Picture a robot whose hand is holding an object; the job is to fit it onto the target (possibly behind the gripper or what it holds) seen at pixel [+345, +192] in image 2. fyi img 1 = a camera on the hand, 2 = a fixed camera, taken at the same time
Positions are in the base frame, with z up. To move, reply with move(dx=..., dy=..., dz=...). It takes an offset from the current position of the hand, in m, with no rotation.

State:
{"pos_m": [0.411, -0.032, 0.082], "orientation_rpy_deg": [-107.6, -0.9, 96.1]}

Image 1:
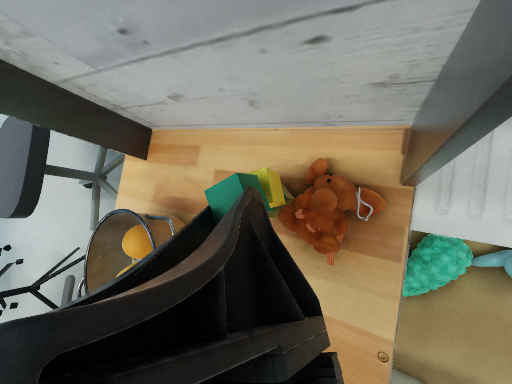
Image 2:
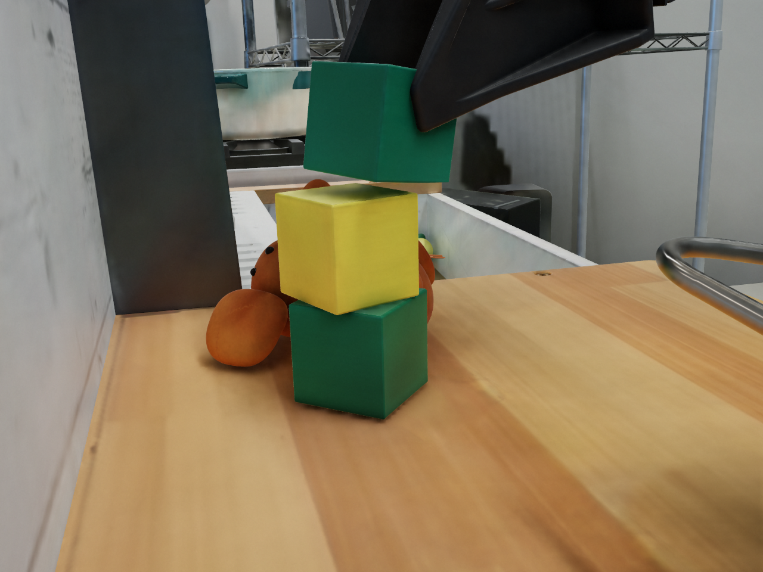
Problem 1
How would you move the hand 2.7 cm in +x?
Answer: move(dx=0.027, dy=0.000, dz=0.000)
